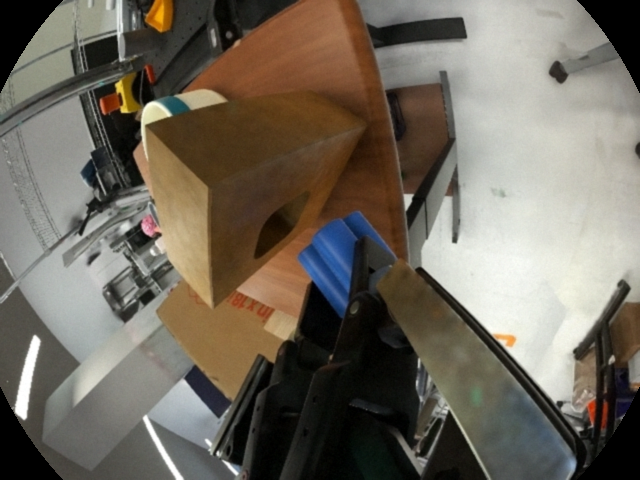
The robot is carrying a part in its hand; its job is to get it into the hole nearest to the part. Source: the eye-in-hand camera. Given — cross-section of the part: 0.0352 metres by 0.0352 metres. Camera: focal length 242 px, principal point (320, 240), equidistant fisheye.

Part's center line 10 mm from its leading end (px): (339, 249)
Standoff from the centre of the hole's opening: 22.6 mm
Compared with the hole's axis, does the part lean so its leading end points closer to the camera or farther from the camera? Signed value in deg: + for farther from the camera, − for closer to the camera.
5.1
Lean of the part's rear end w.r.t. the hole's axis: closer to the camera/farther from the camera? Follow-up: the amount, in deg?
5.1° closer
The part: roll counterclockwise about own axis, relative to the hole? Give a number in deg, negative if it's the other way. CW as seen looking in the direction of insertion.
-5.4
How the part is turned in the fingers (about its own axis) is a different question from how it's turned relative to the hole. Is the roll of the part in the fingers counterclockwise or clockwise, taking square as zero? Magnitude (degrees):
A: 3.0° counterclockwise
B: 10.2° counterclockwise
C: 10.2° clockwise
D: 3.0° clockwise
B
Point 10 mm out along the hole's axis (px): (295, 237)
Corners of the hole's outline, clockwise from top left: (263, 218), (314, 185), (294, 230), (251, 265)
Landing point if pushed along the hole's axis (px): (296, 209)
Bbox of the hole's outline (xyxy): [251, 185, 314, 265]
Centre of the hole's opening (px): (282, 225)
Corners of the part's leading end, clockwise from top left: (323, 223), (364, 207), (332, 242), (291, 262)
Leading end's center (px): (328, 234)
